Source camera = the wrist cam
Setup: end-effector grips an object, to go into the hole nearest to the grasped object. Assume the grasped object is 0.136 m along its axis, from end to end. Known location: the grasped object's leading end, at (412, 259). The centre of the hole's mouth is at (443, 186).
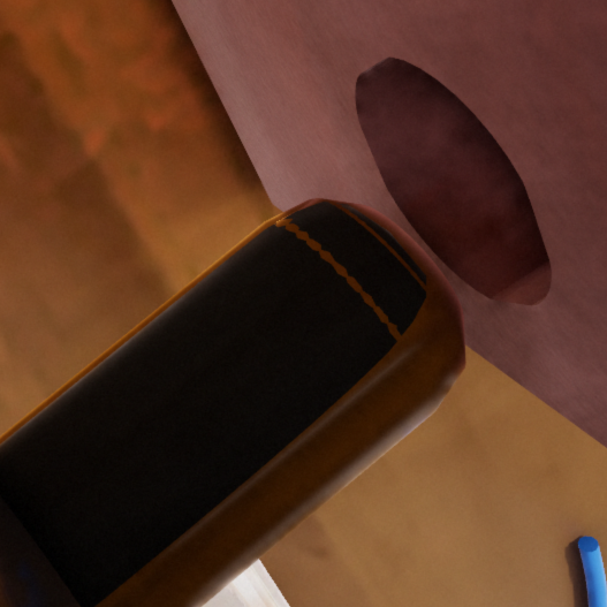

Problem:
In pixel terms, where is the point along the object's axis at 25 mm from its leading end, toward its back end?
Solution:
(110, 507)
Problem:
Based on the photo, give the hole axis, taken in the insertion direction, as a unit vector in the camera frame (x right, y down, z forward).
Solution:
[0.84, -0.54, 0.02]
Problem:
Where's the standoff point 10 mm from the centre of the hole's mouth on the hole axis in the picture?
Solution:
(306, 273)
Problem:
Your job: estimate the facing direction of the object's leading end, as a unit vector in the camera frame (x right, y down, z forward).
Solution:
[0.77, -0.63, 0.02]
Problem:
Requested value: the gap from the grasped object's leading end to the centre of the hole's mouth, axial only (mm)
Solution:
3 mm
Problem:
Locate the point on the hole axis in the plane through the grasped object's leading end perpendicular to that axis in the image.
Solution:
(397, 215)
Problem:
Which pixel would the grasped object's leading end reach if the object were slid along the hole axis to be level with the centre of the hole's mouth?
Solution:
(455, 231)
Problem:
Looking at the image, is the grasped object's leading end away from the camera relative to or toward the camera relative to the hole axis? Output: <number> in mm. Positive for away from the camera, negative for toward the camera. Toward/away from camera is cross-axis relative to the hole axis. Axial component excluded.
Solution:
3
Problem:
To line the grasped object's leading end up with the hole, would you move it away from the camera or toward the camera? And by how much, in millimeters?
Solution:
toward, 3 mm
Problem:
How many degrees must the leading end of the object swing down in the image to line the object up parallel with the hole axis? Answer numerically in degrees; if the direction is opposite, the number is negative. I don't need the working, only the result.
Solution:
7
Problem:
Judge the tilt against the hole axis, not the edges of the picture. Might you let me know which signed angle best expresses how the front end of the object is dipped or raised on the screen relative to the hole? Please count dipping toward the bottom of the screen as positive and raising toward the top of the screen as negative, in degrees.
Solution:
-7°
